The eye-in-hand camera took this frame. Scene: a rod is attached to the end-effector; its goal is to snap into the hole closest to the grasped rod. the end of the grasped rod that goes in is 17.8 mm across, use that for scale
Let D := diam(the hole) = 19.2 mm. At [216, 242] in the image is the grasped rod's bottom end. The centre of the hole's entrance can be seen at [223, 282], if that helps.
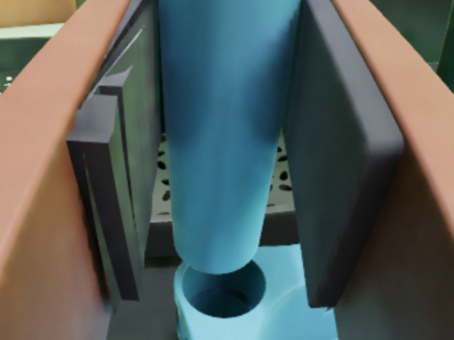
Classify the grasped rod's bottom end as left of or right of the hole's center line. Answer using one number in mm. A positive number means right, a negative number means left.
-2.3

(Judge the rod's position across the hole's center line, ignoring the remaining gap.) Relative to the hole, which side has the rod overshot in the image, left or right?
Left

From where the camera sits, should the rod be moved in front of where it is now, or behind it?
in front

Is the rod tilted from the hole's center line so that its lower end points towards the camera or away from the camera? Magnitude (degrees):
Away, 2 degrees

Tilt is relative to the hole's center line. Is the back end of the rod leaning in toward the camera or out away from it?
toward
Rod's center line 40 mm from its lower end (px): [225, 82]
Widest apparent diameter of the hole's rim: 84 px
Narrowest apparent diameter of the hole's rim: 66 px
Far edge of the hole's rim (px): [225, 250]
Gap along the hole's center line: 14.4 mm
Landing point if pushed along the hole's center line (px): [214, 279]
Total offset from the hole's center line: 2.4 mm
